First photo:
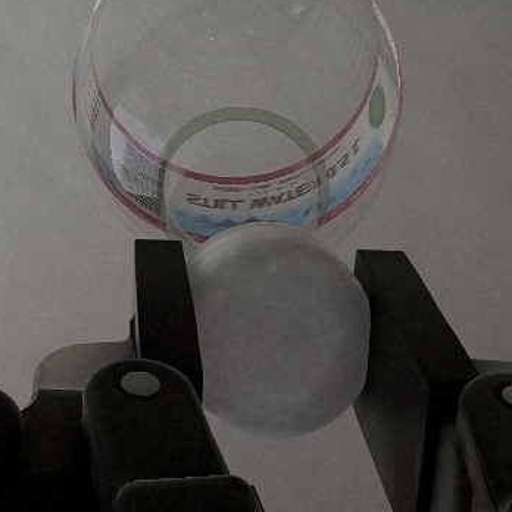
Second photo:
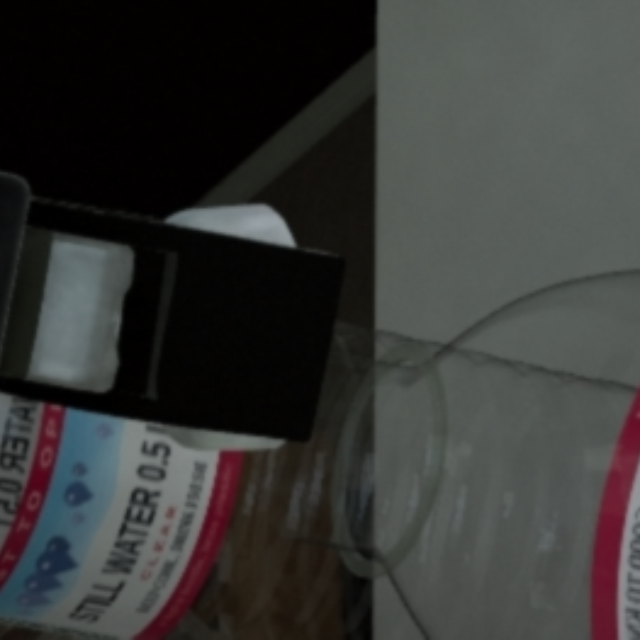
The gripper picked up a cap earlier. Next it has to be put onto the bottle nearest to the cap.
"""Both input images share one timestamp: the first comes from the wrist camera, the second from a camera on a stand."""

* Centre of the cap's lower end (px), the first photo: [263, 318]
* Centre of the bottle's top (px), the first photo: [241, 220]
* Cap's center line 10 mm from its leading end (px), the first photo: [274, 338]
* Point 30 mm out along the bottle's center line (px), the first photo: [247, 325]
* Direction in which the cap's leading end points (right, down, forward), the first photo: [0.02, -0.02, 1.00]
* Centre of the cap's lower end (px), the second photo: [271, 326]
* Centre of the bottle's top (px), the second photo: [306, 444]
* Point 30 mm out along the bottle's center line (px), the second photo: [69, 395]
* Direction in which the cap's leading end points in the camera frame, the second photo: [0.93, -0.04, 0.38]
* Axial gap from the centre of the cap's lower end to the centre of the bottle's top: 5.9 mm
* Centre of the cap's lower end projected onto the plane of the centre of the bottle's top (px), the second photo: [316, 335]
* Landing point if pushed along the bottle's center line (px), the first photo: [262, 298]
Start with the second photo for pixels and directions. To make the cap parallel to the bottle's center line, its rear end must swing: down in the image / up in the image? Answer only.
Up
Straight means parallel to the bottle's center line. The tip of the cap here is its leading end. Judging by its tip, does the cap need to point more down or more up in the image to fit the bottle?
down
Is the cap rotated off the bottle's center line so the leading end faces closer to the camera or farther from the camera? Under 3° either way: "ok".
Closer
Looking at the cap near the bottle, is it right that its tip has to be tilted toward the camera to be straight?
No
